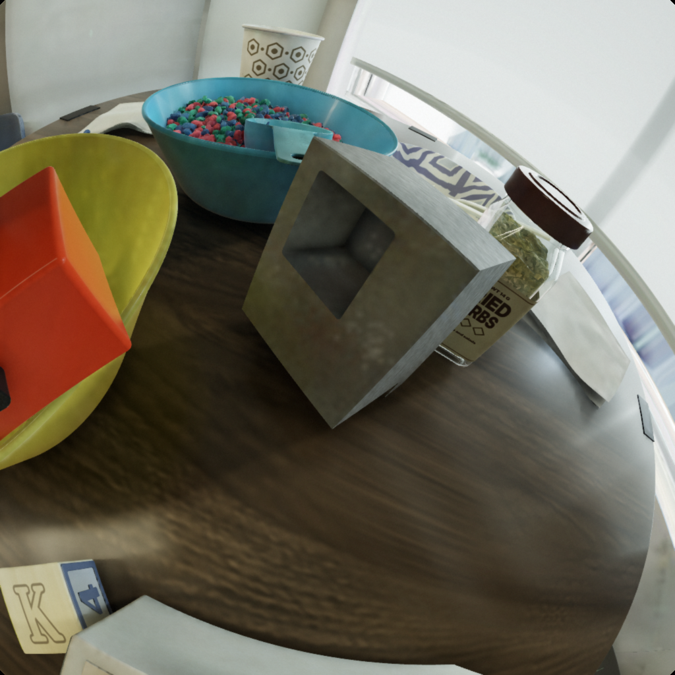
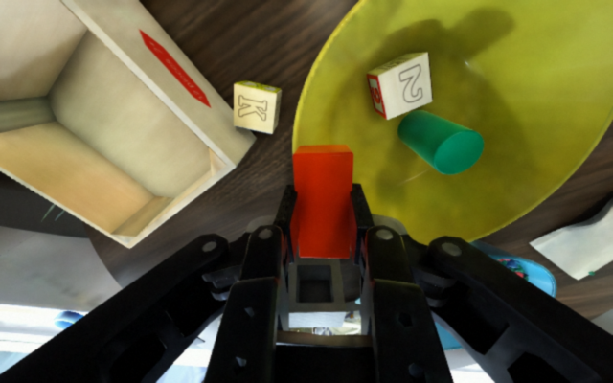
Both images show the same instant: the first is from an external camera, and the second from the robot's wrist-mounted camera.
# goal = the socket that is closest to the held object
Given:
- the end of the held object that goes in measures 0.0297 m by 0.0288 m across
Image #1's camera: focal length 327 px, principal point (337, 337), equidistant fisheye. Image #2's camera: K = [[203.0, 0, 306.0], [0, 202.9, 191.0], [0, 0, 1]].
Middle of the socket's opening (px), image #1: (329, 244)
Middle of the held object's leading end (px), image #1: (87, 256)
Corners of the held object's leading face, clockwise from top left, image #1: (52, 161), (100, 256), (135, 348), (63, 256)
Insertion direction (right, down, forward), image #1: [0.65, -0.27, 0.71]
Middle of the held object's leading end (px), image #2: (324, 243)
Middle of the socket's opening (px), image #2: (314, 282)
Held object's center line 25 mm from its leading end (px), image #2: (323, 207)
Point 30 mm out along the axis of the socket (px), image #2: (313, 265)
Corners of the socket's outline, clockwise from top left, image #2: (296, 265), (330, 264), (334, 302), (295, 303)
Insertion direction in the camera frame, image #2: [0.05, 0.72, 0.69]
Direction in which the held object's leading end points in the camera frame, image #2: [0.04, 0.93, 0.35]
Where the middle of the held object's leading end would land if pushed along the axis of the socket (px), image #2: (323, 282)
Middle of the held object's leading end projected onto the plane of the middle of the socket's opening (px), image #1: (313, 227)

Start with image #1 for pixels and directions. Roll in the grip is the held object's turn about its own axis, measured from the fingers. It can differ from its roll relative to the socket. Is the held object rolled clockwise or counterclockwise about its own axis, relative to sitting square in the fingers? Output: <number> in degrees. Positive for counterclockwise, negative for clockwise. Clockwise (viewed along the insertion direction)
-0.8

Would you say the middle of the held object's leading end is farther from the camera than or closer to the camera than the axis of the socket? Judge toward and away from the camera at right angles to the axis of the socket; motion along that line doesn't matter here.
Farther

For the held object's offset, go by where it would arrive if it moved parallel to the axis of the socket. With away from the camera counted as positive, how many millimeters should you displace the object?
-5.7 mm

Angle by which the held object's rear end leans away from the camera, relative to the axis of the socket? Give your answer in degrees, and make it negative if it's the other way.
15.4

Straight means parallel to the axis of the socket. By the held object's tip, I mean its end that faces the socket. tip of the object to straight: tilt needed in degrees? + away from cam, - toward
+15.4°

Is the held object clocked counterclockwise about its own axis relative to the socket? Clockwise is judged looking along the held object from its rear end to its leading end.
No

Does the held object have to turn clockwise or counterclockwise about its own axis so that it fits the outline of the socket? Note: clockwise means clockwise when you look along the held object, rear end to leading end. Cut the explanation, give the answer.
Counterclockwise

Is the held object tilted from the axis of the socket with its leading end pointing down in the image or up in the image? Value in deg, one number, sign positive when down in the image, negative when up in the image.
-17.4

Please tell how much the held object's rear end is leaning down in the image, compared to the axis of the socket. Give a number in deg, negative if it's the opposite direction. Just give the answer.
17.4
